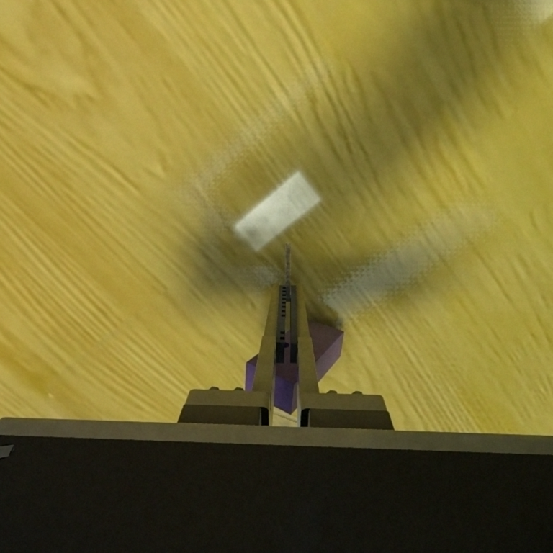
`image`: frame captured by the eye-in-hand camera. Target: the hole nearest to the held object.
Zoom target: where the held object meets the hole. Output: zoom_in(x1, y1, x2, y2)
zoom_in(210, 240, 360, 390)
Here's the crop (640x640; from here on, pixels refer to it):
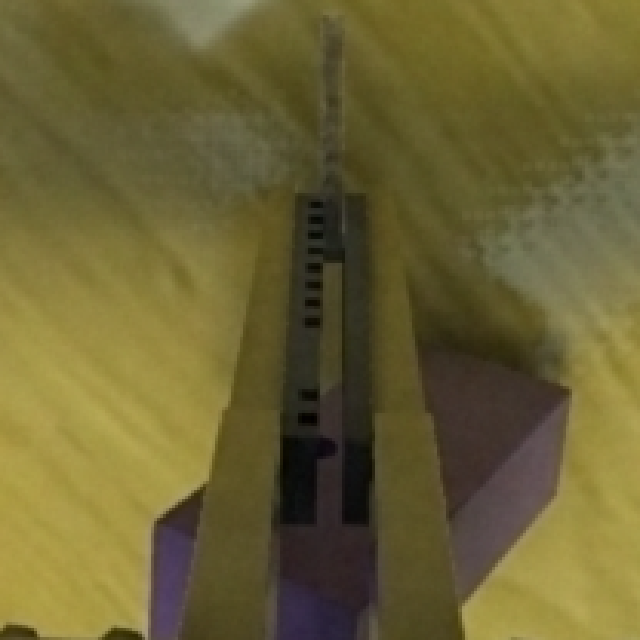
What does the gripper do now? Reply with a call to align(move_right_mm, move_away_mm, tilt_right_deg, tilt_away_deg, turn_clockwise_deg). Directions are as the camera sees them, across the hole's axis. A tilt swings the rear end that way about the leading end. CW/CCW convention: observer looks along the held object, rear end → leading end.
align(0.4, -3.5, 4, 7, 0)
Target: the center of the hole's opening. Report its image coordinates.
[316, 447]
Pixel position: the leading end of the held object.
[330, 257]
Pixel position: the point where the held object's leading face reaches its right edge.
[349, 258]
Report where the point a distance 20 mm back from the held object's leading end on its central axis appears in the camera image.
[331, 127]
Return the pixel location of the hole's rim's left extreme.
[294, 444]
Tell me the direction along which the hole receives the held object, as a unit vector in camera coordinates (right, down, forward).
[-0.07, 0.94, 0.33]
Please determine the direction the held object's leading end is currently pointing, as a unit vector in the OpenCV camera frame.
[0.01, 0.90, 0.43]
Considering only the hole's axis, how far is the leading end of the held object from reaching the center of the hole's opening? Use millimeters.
28 mm
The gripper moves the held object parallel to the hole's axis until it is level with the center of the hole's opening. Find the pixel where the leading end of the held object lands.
[315, 434]
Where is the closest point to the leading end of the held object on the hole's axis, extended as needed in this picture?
[331, 268]
